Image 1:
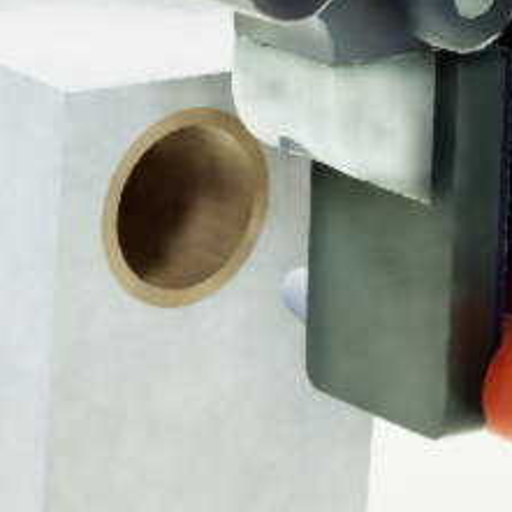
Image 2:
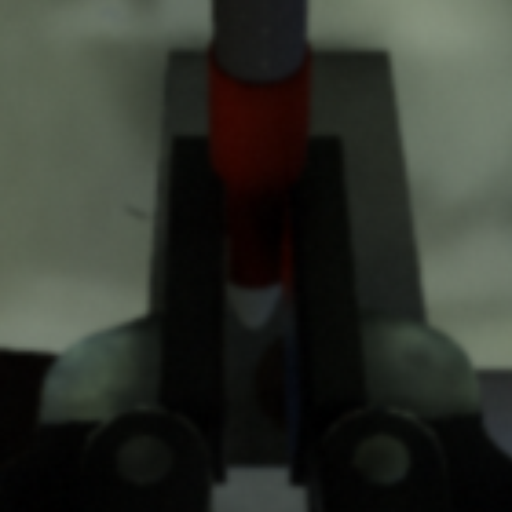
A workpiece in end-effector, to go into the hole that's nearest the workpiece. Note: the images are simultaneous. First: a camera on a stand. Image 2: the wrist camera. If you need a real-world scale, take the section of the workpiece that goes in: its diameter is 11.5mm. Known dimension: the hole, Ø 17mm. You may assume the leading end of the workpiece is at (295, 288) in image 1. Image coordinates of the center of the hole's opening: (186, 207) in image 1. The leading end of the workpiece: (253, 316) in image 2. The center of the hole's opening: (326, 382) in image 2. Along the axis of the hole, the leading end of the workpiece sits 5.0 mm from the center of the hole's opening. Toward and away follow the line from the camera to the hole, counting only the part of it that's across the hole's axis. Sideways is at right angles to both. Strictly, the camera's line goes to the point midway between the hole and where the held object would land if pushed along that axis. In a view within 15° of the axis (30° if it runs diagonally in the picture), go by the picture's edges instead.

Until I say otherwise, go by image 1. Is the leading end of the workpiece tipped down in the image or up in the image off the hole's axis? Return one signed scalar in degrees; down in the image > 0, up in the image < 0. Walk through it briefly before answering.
Leading end at (295, 288)
10 mm back along its center line: (357, 312)
If it were straight, that would be at (357, 316)
The difference has a component of 3.8 px up in the image
At about 10.19 px/mm, that's 3.8 / 10.19 = 0.4 mm
Its back end leans asin(0.4 / 10) = 2° that way, so its leading end points down in the image
Answer: +2
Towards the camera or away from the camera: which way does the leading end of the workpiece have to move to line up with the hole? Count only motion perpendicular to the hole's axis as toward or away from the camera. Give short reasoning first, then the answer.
Image 1: leading end at (295, 288), hole at (186, 207)
Image 2: leading end at (253, 316), hole at (326, 382)
Let g be the gap along the axis, d the offset away from image 1's camera, and s the offset downward in image 1
s ≈ 2.8 mm
In image 1 it looks 13.2 mm out along the axis: 0.64 g + 0.77 d = 13.2
In image 2 it looks -11.6 mm across the axis (right is positive): -0.95 d + 0.3 s = -11.6
Solving: g = 4.9 mm, d = 13.1 mm
Answer: Towards
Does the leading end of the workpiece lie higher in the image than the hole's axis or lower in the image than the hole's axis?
Lower
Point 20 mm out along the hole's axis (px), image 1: (308, 263)
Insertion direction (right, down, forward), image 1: [-0.58, -0.24, 0.78]
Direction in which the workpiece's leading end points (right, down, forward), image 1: [-0.58, -0.20, 0.79]
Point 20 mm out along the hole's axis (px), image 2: (336, 307)
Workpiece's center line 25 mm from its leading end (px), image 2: (255, 215)
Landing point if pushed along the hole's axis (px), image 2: (253, 334)
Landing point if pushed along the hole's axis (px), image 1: (265, 274)
